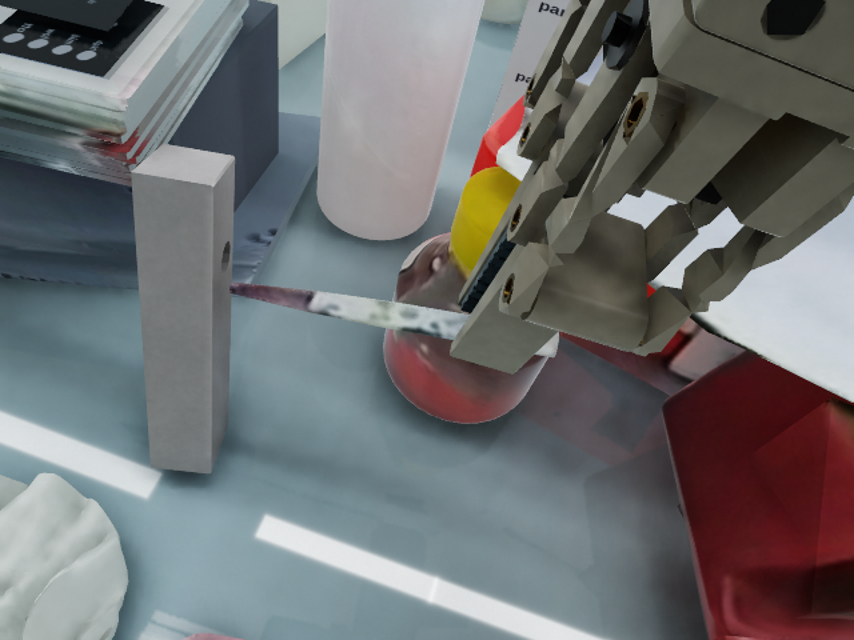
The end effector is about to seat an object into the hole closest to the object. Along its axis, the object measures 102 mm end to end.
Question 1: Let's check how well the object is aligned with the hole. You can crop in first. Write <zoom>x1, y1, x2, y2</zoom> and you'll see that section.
<zoom>160, 200, 300, 340</zoom>
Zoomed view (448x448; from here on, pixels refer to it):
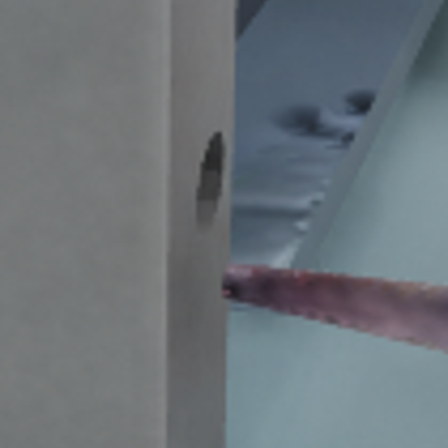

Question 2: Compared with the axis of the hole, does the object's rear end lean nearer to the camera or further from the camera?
nearer

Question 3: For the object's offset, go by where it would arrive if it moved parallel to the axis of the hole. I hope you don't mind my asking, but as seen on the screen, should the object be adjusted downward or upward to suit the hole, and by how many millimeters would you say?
Upward, 9 mm

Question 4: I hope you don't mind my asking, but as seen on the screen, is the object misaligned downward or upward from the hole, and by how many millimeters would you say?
Downward, 9 mm
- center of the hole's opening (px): (210, 185)
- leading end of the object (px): (229, 280)
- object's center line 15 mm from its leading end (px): (379, 306)
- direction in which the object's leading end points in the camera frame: [-0.98, -0.17, 0.04]
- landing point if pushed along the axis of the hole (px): (192, 275)
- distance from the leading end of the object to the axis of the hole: 9 mm
